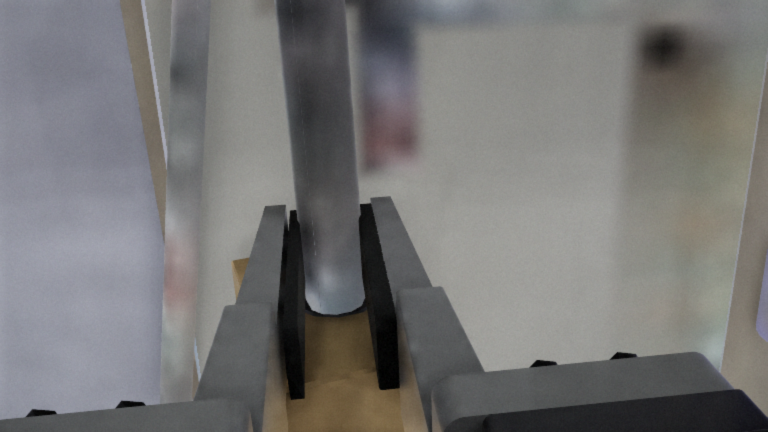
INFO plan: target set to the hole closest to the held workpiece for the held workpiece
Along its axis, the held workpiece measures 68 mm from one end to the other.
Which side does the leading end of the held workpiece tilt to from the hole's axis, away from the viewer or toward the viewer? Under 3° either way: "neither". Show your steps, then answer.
If it were straight, the held workpiece would be seen about 63° from end-on
It's seen about 63° from end-on
Its rear end leans 63 - 63 = 0°
Answer: neither

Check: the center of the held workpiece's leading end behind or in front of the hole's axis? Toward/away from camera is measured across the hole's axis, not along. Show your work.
Leading end at [336, 303], hole at [337, 295]
Gap along the axis ≈ 0.2 mm
Pushed straight in, it lands at [336, 304]
Its miss has a component of 8.3 px toward the viewer
Scale that way ≈ 2.24 px/mm
Offset = 8.3 / 2.24 = 3.7 mm
Answer: in front

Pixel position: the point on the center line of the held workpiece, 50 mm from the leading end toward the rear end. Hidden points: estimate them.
[313, 46]
